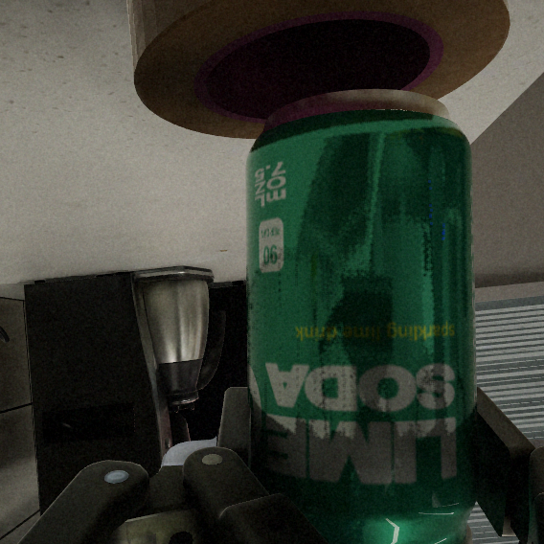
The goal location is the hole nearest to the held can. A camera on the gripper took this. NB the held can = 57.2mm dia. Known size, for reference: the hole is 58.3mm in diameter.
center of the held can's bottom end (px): [354, 122]
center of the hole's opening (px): [315, 78]
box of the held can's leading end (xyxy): [264, 87, 449, 148]
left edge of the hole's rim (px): [209, 97]
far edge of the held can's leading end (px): [354, 148]
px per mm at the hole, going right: 3.8
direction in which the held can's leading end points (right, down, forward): [-0.01, -1.00, 0.02]
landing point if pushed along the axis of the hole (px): [348, 72]
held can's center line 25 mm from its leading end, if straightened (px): [364, 217]
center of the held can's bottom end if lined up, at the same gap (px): [321, 128]

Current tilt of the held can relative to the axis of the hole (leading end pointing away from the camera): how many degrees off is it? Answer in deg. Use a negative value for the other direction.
-1

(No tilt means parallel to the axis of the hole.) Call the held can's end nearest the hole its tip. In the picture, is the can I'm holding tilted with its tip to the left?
No

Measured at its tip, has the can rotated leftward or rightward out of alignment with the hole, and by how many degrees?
Rightward, 5°
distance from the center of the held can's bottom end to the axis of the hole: 8.6 mm
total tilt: 5°
